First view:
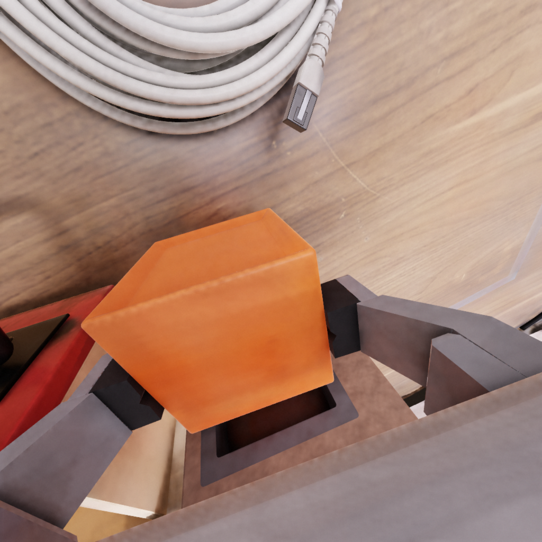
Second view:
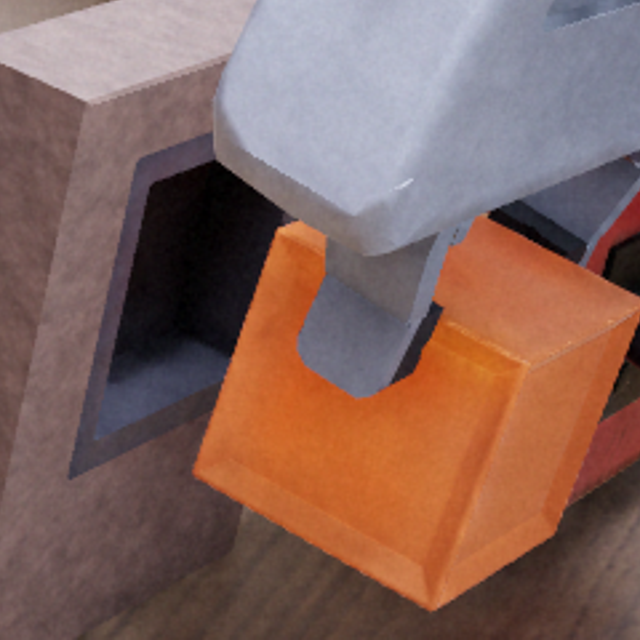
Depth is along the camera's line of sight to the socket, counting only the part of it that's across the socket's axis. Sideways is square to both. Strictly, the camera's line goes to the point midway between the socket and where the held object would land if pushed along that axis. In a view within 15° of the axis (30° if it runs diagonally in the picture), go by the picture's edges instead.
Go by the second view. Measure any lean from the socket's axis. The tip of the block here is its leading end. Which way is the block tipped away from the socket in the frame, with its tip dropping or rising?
rising

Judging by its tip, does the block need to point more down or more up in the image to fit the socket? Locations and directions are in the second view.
down

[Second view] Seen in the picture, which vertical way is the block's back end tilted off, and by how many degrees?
Down, 3°

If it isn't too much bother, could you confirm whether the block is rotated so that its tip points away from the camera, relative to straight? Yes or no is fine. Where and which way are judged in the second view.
No

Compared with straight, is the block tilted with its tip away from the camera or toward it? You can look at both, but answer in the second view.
It's tilted with its tip toward the camera.

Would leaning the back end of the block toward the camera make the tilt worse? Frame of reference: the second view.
No

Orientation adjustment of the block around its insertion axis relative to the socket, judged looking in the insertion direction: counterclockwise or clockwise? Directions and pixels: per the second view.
counterclockwise

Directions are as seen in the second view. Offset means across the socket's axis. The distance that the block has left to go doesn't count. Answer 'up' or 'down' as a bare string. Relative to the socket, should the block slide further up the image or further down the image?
down

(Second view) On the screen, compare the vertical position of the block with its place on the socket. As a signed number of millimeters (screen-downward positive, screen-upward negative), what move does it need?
+0.8 mm
